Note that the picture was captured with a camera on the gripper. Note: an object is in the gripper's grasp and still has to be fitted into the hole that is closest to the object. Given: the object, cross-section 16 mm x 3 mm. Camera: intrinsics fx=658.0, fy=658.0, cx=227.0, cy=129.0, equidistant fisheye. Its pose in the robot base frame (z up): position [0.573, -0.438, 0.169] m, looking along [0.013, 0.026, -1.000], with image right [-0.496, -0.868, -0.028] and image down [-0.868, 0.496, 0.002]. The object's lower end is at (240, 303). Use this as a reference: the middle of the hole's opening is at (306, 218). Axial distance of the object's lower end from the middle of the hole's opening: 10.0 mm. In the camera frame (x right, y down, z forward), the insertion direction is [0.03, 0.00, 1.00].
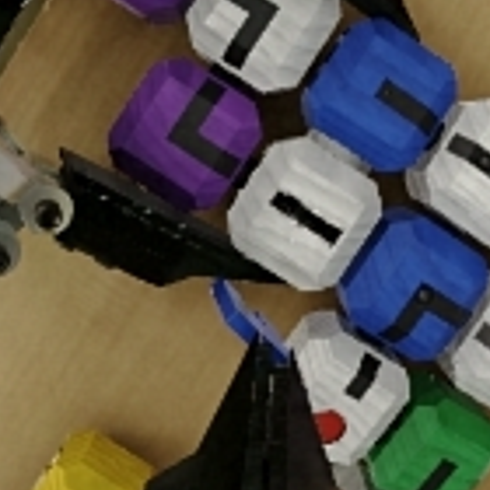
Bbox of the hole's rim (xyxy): [269, 189, 344, 247]
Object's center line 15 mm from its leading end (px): (254, 330)
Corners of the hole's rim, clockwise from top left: (279, 189), (344, 231), (333, 247), (269, 204)
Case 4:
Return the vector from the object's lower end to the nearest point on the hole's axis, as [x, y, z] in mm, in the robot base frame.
[6.9, -20.1, 0.0]
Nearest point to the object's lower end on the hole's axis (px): (311, 225)
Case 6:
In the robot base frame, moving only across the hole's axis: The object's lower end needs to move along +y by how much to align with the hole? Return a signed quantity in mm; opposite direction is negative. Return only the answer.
-20
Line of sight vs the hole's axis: 9°
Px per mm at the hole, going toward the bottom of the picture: 4.6
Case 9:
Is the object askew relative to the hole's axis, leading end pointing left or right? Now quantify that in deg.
Left, 10°
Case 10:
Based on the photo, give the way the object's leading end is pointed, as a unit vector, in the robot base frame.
[0.15, 0.12, -0.98]
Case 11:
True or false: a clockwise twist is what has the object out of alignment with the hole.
True
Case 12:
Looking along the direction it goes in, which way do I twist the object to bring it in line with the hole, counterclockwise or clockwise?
Twist it 13° counterclockwise.
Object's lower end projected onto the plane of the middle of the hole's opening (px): (240, 291)
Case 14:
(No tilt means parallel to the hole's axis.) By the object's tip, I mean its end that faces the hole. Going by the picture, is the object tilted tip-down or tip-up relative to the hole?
tip-up
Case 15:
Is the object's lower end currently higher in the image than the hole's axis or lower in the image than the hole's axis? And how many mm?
Lower, 16 mm
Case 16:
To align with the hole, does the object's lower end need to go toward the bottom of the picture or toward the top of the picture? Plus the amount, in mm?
Up, 16 mm
